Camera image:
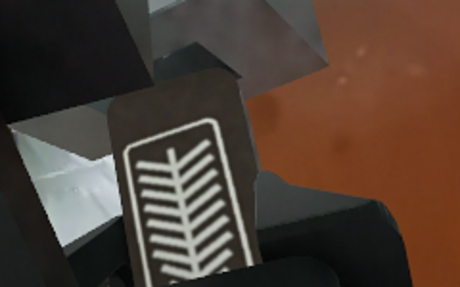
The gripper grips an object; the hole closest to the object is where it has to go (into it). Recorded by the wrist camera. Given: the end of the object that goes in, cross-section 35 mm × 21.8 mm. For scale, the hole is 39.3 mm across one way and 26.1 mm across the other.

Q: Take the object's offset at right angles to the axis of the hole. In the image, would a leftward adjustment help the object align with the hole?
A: Yes
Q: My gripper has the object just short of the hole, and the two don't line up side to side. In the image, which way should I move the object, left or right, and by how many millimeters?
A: Left, 4.3 mm
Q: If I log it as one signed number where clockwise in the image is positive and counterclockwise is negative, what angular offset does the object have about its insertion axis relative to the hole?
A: 18°
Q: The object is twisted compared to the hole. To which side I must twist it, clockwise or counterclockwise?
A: Counterclockwise
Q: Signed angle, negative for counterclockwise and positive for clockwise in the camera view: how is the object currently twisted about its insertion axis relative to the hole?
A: 18°
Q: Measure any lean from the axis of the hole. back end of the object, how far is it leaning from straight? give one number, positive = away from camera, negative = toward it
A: +5°
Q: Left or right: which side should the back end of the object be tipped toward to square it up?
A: Left
